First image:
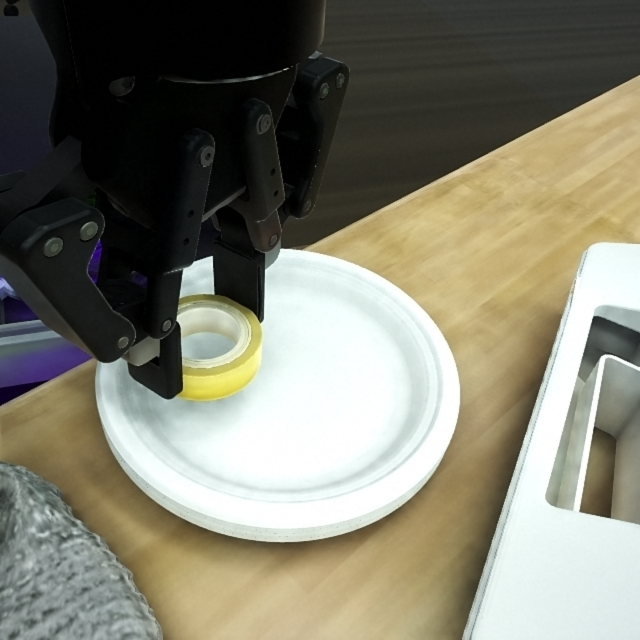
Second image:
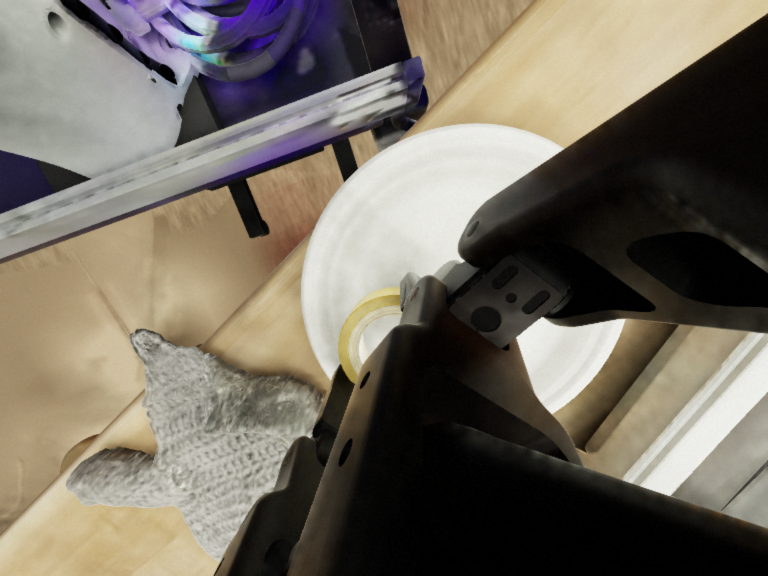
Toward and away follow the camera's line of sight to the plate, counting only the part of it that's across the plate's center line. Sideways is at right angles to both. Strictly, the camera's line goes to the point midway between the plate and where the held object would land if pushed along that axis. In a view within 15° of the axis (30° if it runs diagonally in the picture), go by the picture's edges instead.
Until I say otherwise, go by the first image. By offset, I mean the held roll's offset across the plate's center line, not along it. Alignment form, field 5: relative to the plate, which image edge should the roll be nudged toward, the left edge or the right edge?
Right edge
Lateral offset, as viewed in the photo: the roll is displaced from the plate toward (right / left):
Left
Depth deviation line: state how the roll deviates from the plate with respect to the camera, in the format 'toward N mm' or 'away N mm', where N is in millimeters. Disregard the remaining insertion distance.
toward 9.6 mm
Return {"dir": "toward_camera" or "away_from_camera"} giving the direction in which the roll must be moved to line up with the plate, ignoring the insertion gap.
{"dir": "away_from_camera"}
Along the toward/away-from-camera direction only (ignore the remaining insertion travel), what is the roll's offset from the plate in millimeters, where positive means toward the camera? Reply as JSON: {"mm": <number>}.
{"mm": 9.6}
